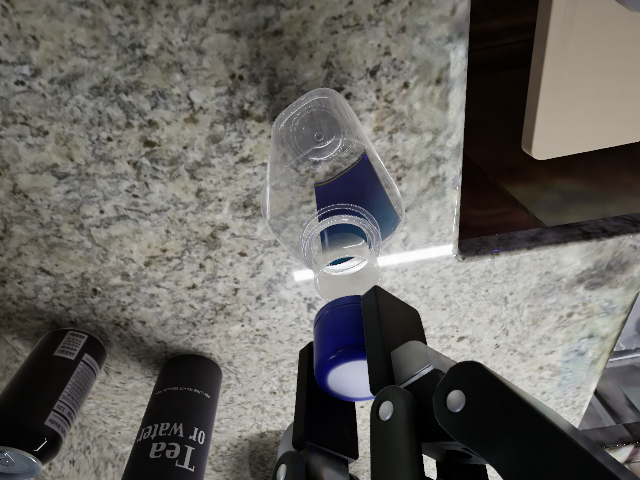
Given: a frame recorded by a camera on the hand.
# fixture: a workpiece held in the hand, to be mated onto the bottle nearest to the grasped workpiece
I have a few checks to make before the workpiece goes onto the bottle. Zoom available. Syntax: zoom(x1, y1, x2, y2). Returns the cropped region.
zoom(220, 230, 450, 460)
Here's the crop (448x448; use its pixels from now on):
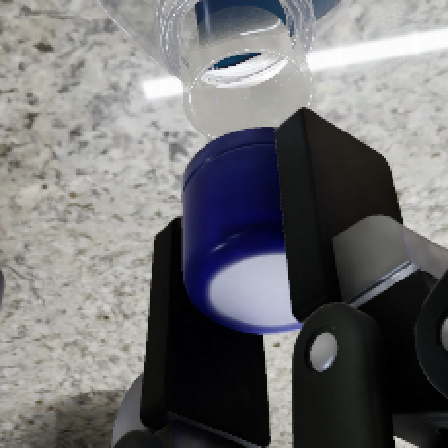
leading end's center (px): (261, 183)
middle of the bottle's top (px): (249, 98)
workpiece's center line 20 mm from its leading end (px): (271, 274)
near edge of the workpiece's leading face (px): (250, 126)
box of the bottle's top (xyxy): [183, 44, 314, 146]
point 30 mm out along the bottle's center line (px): (274, 223)
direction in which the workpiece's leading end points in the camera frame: [-0.01, -0.58, 0.82]
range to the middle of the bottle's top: 13.4 cm
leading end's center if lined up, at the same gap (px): (255, 127)
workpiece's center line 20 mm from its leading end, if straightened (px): (278, 272)
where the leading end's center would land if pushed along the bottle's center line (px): (255, 152)

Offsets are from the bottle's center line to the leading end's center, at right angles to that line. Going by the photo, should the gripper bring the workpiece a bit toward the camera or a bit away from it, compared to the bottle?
A bit toward the camera, 14.6 mm.

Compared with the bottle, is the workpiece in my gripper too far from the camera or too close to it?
It's too far from the camera.

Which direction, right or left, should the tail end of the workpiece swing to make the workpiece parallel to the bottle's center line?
right

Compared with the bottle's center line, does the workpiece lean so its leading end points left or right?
right
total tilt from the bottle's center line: 4°
